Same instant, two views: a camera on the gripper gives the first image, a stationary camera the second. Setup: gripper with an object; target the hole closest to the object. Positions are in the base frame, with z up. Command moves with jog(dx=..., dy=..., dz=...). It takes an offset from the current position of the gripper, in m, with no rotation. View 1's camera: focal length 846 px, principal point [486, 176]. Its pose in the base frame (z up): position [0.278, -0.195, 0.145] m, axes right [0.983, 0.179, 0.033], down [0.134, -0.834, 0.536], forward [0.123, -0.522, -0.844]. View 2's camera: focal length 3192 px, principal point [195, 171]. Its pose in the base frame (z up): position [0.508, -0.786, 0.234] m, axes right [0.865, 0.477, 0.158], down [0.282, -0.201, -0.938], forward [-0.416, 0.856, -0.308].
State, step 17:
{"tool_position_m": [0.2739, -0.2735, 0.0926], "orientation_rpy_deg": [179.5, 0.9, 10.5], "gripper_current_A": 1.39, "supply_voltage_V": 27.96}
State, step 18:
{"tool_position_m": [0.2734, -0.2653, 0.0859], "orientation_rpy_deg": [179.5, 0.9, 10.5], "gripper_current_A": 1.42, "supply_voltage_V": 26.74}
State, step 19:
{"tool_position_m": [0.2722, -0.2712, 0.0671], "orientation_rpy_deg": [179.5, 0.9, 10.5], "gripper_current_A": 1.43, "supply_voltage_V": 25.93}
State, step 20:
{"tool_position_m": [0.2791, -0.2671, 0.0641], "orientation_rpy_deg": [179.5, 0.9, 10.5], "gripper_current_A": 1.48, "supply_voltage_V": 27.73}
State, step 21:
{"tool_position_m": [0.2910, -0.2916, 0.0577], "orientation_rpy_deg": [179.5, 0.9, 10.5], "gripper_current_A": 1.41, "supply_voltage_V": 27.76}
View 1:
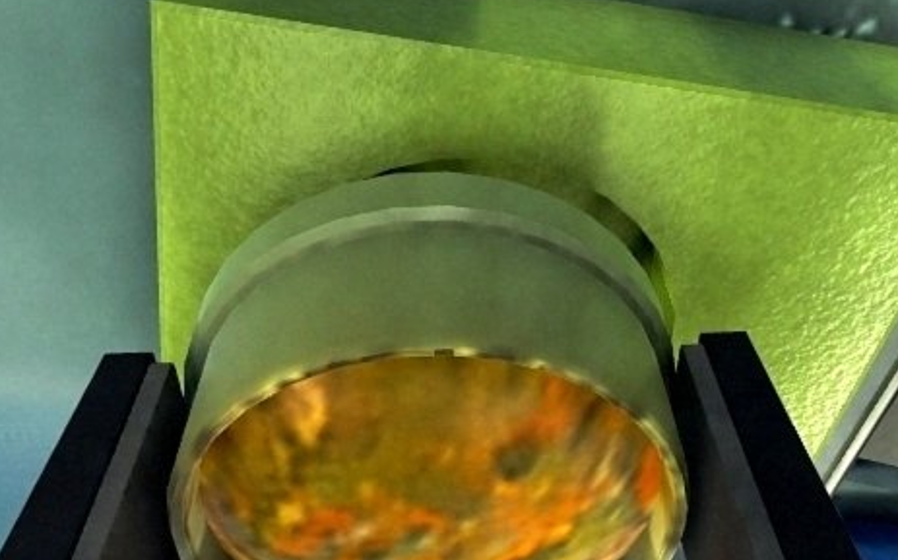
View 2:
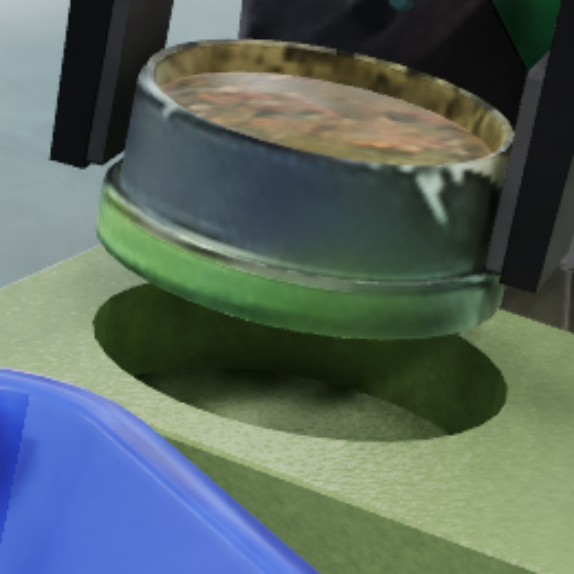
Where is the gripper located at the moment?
[0.2910, -0.2916, 0.0577]
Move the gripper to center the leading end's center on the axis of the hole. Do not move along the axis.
jog(dx=0.0065, dy=-0.0063, dz=0.0000)
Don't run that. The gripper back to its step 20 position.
jog(dx=-0.0119, dy=0.0245, dz=0.0064)
